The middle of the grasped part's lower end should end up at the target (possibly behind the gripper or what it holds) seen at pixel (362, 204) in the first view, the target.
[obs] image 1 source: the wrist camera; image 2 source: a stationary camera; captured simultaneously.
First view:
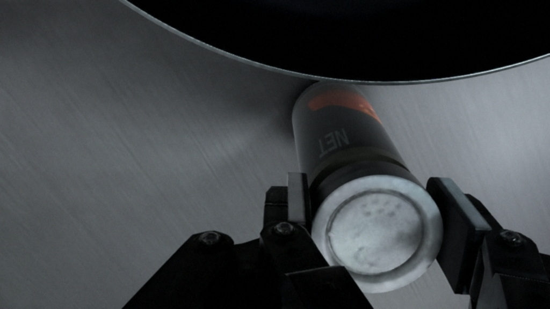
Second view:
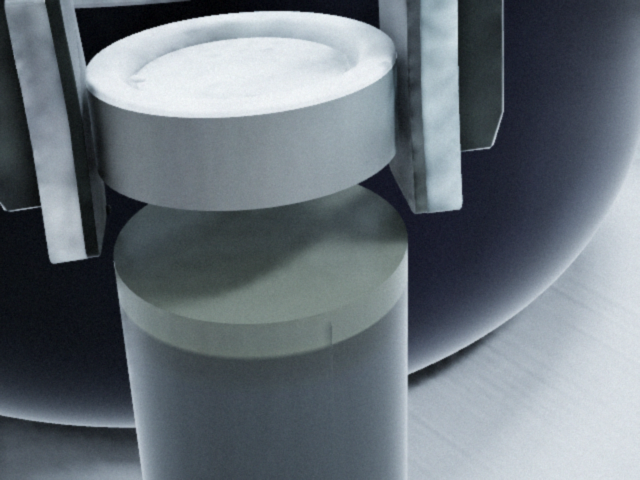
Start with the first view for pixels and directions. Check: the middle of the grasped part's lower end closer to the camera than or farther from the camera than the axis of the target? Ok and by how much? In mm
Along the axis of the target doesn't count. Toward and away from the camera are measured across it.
3 mm closer
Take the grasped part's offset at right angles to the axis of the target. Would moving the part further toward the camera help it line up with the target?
No
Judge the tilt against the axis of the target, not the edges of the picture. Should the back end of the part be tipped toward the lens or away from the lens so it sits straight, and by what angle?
Away from the lens, 5°
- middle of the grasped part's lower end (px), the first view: (368, 218)
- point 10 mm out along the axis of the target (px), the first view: (367, 220)
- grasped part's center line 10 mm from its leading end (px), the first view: (374, 233)
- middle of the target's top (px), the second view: (260, 239)
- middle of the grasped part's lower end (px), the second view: (248, 147)
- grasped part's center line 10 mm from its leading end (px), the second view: (241, 76)
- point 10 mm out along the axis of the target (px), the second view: (255, 175)
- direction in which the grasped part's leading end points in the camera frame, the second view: [0.06, 0.90, 0.44]
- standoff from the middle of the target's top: 13 mm
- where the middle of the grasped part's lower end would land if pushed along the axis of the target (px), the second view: (254, 230)
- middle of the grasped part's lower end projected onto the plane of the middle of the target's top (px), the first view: (361, 197)
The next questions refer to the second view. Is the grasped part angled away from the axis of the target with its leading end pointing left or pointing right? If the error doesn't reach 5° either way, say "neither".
neither
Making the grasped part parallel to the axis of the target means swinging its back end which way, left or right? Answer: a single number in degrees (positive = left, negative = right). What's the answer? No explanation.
-1
